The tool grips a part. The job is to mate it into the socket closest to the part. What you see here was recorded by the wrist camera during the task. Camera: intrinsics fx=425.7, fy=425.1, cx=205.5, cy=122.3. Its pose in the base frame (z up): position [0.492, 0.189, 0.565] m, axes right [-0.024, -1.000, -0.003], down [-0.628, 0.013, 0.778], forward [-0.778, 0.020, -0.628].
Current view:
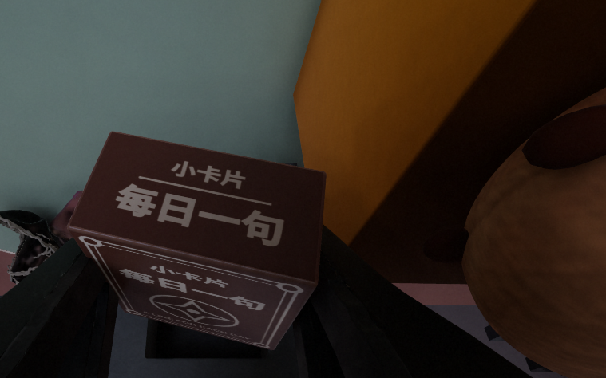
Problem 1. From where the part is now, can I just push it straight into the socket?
Not yet. Tilt the part's rear end 2° toward the top of the picture, pivoting on its leading end. Twist it 13° anticlockwise, as seen from its rear end. Move the part 0.5 cm toward the top of the picture. Then slide it straight in.
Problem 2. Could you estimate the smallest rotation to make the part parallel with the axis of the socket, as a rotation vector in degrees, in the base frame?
[0, 2, 1]
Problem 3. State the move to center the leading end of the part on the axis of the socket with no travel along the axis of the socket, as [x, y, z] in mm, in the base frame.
[0.0, 0.8, -4.5]
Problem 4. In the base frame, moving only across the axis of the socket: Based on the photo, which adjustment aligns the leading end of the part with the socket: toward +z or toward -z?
-z
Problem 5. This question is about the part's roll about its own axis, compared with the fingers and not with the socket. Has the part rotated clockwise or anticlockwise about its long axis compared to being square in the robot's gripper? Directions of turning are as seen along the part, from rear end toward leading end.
clockwise
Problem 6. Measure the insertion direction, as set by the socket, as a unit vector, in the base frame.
[-1.00, 0.00, 0.00]
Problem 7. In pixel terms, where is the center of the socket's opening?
[206, 322]
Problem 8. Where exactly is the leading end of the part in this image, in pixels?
[205, 291]
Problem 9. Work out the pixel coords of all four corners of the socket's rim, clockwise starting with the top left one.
[150, 289], [263, 288], [269, 358], [144, 358]
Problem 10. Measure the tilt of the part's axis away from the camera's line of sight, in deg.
15°
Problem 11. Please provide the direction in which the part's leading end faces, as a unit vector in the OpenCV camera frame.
[0.01, 0.60, 0.80]
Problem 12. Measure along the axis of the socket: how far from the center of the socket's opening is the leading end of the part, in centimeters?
Unclear when looking along the axis: roughly 3.5 to 5.3 cm. A side view would help.
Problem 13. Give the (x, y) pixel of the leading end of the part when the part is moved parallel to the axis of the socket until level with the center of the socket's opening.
[209, 335]
